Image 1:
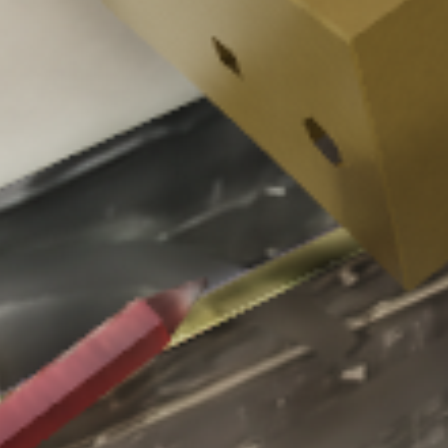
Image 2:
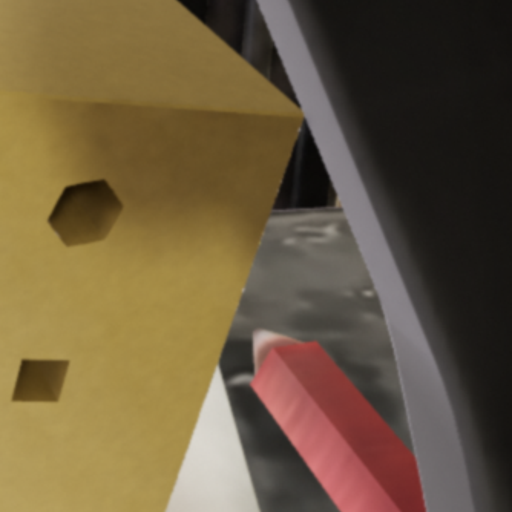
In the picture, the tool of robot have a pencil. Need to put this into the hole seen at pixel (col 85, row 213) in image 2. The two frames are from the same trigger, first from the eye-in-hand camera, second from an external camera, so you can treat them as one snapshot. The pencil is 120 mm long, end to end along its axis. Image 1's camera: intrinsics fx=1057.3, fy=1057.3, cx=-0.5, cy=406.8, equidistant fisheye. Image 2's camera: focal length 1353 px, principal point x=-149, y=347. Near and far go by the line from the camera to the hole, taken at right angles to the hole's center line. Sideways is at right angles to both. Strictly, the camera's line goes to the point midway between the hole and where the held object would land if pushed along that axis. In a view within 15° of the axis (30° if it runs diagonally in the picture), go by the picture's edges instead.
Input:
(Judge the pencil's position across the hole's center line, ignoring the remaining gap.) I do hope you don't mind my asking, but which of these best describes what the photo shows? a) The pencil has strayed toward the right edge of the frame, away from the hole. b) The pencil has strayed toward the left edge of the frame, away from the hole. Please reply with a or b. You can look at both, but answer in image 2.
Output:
a
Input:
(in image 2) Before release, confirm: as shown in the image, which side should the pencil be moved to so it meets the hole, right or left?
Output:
Left
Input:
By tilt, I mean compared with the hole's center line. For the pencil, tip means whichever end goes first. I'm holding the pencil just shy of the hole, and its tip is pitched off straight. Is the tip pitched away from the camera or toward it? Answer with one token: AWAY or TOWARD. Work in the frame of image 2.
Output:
AWAY
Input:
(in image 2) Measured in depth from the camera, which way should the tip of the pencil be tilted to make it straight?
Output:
Toward the camera
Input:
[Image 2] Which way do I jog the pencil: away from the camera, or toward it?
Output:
toward
